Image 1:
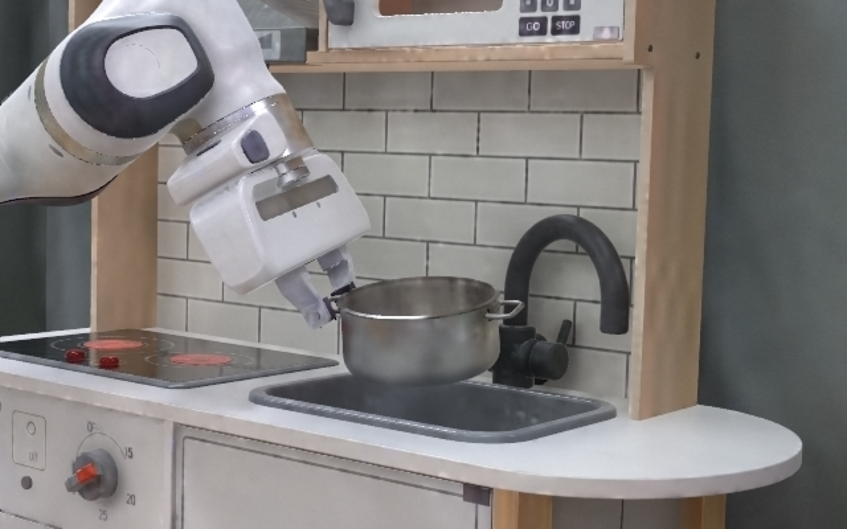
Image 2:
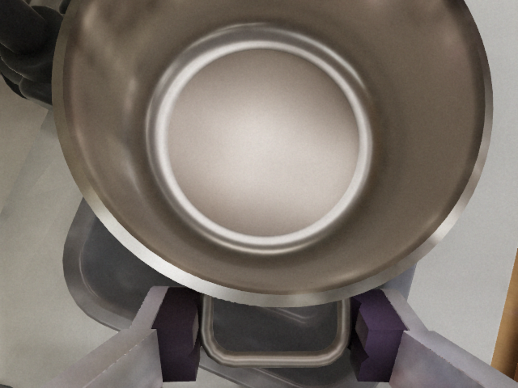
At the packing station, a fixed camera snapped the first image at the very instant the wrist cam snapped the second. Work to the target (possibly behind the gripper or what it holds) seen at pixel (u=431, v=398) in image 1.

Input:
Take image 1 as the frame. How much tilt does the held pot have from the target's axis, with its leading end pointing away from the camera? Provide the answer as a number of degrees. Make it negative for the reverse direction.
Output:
9
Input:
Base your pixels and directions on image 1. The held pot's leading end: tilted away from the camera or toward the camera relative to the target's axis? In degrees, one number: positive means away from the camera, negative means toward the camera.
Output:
9
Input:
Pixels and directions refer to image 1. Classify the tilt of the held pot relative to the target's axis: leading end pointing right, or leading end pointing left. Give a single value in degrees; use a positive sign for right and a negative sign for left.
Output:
5
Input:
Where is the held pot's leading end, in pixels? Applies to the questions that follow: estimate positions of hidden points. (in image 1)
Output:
(422, 367)
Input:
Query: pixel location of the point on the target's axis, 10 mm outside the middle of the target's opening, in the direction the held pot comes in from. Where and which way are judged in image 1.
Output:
(432, 385)
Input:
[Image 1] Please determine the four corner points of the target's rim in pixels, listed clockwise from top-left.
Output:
(248, 392), (382, 369), (615, 404), (494, 435)
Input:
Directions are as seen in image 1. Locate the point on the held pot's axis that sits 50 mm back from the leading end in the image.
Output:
(418, 303)
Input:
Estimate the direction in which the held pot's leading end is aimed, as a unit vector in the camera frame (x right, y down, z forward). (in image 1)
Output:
[0.06, 0.97, 0.23]
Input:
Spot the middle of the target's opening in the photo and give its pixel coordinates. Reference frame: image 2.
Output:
(266, 141)
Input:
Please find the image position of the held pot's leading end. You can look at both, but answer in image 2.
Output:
(265, 139)
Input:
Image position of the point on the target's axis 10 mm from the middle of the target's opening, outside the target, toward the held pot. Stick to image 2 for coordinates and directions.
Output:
(265, 134)
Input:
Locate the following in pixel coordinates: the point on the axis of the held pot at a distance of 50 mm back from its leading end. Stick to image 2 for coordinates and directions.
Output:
(282, 86)
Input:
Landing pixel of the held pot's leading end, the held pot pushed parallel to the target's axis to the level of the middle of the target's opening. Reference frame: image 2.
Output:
(268, 154)
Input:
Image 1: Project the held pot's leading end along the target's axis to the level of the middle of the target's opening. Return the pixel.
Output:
(421, 397)
